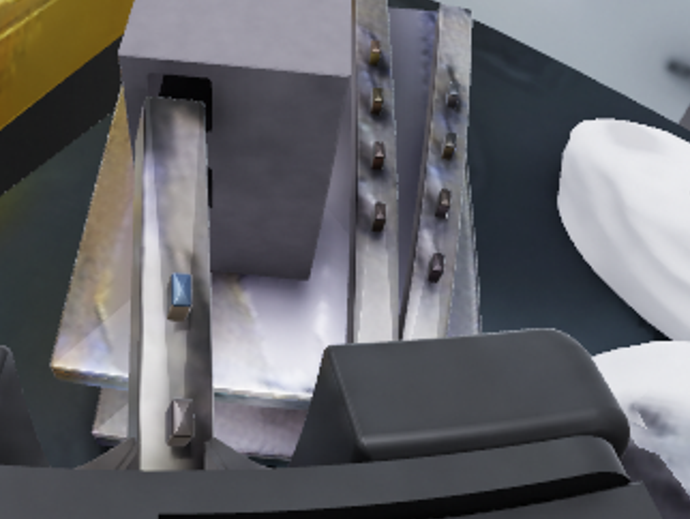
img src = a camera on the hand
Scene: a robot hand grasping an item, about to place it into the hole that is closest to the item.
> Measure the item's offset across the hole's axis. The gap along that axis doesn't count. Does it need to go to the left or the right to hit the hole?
right
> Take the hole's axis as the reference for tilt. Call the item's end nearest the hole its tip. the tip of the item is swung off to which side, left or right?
left
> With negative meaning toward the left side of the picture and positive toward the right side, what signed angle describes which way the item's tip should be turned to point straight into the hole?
+10.1°
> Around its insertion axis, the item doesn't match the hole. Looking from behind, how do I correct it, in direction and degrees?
Counter-clockwise by 11.4°
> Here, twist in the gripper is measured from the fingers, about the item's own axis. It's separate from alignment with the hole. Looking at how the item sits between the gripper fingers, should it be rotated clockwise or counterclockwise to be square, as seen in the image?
Counterclockwise
